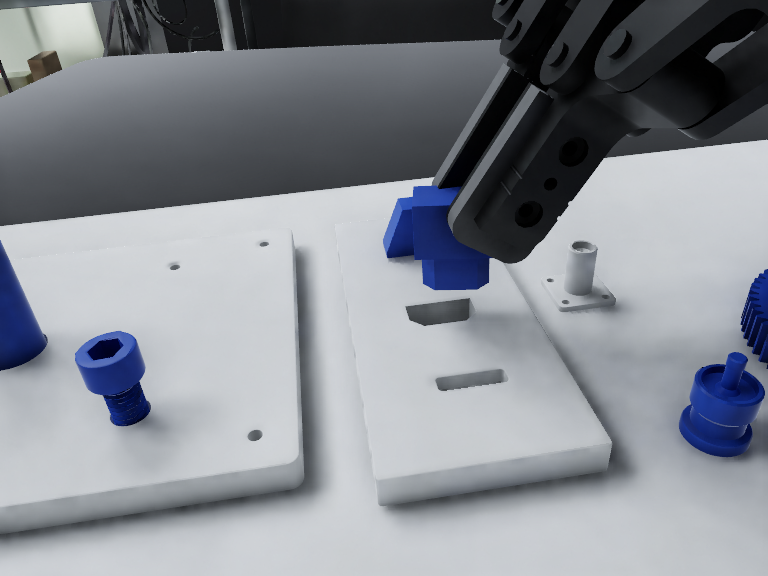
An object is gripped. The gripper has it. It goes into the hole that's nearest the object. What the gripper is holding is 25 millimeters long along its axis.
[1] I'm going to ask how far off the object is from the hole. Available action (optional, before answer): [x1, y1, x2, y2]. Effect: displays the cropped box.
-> [380, 150, 570, 340]
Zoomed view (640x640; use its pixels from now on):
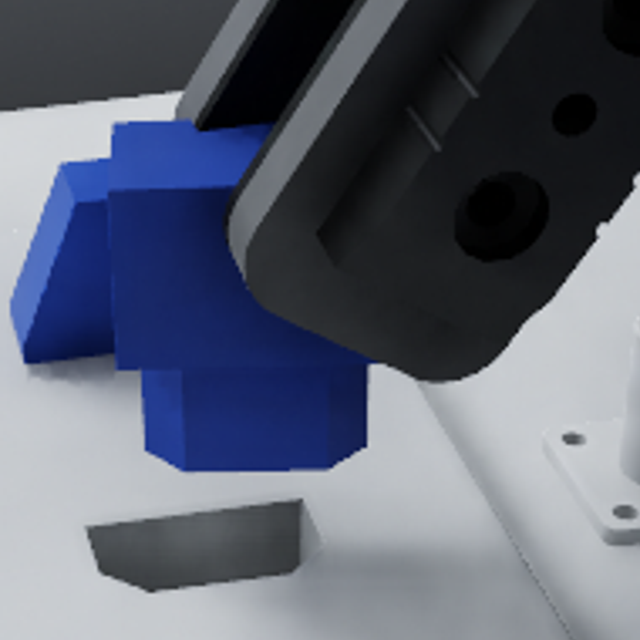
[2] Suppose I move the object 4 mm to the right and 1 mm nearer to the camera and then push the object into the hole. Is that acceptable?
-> No. That move goes the wrong way. Shift the object 4 mm to the left and 1 mm nearer to the camera. Then slide it straight in.
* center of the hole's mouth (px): (207, 546)
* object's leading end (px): (255, 440)
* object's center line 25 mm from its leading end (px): (251, 154)
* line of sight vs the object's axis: 57°
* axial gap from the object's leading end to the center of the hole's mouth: 10 mm
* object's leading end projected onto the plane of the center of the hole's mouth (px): (254, 538)
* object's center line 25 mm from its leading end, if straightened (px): (256, 154)
